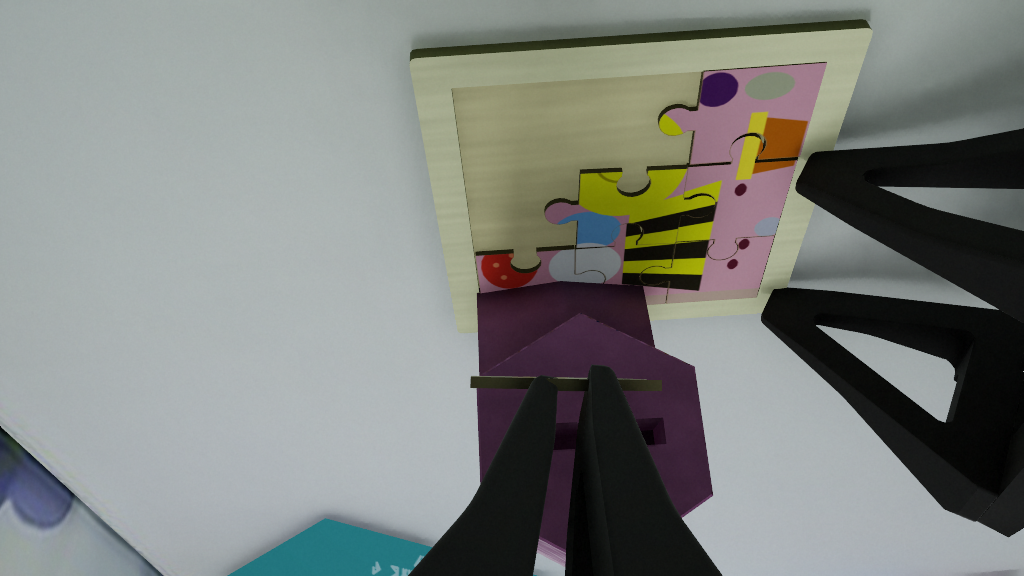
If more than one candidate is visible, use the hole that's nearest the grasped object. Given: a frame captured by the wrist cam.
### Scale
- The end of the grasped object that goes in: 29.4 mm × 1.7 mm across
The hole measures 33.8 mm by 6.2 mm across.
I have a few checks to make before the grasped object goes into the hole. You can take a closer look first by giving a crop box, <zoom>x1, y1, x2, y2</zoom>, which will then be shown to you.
<zoom>340, 126, 790, 576</zoom>
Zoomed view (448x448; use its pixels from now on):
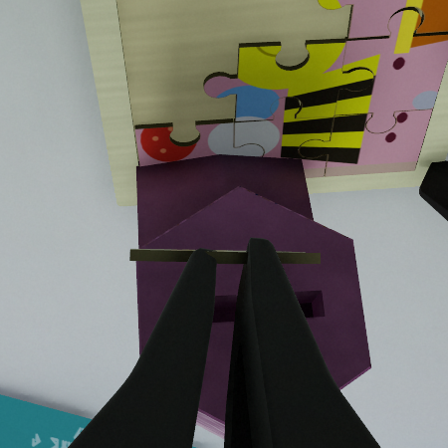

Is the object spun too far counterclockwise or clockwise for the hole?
Clockwise

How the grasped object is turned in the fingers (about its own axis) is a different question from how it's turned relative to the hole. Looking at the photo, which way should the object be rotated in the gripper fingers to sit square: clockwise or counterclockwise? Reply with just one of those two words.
clockwise

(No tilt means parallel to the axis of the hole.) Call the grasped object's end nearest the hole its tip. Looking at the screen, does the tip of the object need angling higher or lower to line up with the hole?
Lower

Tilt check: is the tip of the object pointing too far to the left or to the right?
left

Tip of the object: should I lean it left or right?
Right.

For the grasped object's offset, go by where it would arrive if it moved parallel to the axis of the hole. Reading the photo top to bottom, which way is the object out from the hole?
Toward the top

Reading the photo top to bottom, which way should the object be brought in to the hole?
Toward the bottom
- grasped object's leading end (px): (203, 253)
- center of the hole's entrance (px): (250, 307)
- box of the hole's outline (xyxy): [176, 290, 325, 324]
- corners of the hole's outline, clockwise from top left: (176, 297), (321, 290), (325, 316), (178, 324)
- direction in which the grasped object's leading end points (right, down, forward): [-0.04, 0.10, 0.99]
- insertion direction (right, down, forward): [-0.01, 0.37, 0.93]

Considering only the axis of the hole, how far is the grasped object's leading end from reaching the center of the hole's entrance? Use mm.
Can't tell exactly when looking along the axis: roughly 22 to 42 mm. A look from the side would settle it.
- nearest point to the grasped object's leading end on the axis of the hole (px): (264, 278)
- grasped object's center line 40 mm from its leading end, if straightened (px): (215, 185)
